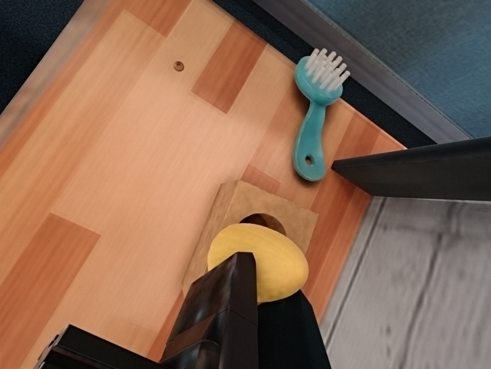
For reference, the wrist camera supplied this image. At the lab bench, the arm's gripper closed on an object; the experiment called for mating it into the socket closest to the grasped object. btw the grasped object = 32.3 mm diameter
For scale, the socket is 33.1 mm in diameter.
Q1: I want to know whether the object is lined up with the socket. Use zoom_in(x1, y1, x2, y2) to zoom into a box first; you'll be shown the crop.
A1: zoom_in(60, 129, 300, 369)
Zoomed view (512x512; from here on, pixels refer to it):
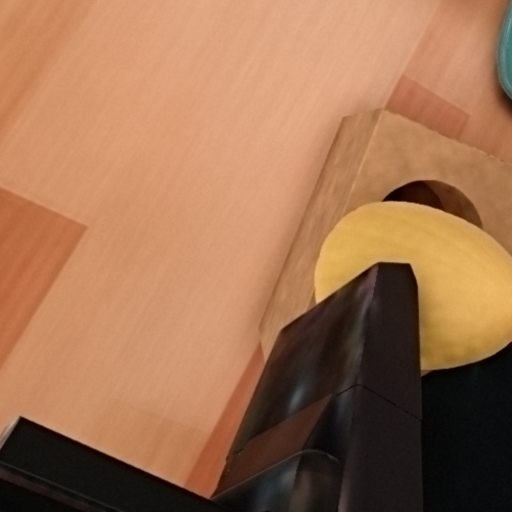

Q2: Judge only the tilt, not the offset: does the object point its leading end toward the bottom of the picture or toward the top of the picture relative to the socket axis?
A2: Down

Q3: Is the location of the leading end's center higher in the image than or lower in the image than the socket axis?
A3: Lower

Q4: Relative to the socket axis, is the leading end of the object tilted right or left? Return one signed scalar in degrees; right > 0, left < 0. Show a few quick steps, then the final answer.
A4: Leading end at [384, 277]
30 mm back along its center line: [466, 293]
If it were straight, that would be at [435, 320]
The difference has a component of 33.3 px right
At about 5.55 px/mm, that's 33.3 / 5.55 = 6.0 mm
Its rear end leans asin(6.0 / 30) = 12° that way, so its leading end points left
=> -12

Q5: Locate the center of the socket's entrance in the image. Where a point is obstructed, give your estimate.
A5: [426, 244]

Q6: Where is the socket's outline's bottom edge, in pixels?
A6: [426, 311]

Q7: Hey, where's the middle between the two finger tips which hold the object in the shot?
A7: [408, 318]

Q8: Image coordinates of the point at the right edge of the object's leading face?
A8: [446, 270]

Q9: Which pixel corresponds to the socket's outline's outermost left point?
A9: [363, 248]

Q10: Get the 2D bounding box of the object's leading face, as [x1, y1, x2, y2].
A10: [313, 201, 445, 356]

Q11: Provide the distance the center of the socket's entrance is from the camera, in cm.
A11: 14.1 cm

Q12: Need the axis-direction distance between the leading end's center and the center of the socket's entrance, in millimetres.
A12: 16.6

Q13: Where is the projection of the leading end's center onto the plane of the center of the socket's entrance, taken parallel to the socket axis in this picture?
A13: [365, 261]

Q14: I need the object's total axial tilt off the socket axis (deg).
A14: 13
